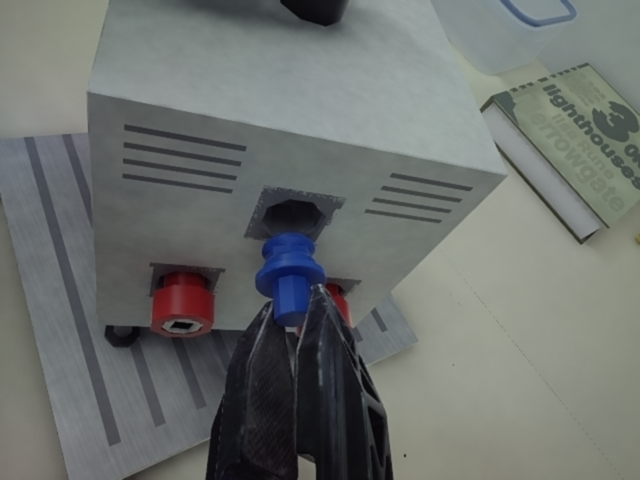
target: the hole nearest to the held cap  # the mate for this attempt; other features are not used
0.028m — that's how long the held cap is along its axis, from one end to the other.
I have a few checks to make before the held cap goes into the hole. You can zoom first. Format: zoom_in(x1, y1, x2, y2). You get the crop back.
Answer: zoom_in(160, 190, 360, 390)
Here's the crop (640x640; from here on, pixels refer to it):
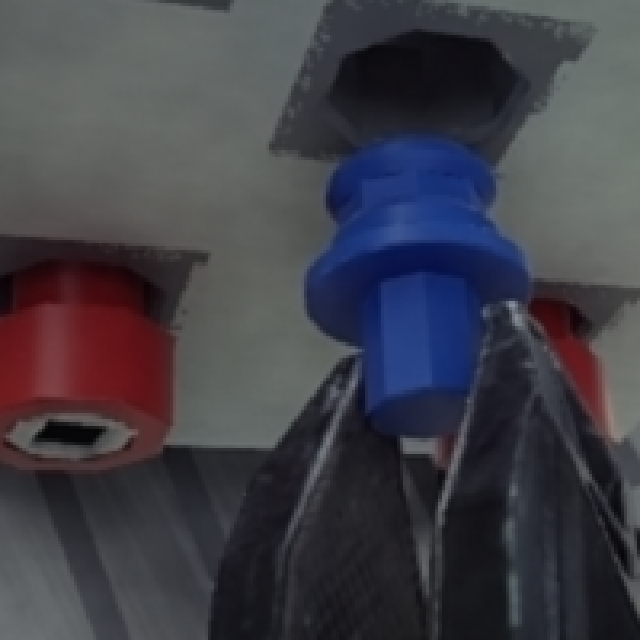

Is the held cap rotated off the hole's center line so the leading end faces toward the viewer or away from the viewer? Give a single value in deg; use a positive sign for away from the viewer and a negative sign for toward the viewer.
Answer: +1

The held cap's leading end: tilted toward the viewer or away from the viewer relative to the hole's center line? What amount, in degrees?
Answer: Away, 1°

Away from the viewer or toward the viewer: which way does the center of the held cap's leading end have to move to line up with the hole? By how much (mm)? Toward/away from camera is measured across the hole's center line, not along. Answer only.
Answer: Toward, 8.9 mm

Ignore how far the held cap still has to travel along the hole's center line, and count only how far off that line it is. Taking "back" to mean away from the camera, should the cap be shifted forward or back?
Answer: forward

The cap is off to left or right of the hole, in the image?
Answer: Left

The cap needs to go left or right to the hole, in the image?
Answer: Right
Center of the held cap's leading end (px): [409, 174]
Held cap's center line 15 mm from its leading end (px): [419, 297]
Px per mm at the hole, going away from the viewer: 5.7
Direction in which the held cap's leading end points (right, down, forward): [-0.10, -0.82, 0.56]
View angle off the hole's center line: 54°
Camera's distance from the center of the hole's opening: 15.1 cm

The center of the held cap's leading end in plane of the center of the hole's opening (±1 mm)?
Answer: No
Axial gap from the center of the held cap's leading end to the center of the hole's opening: 3.9 mm
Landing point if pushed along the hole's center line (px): [407, 144]
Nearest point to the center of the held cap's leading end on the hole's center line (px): [425, 125]
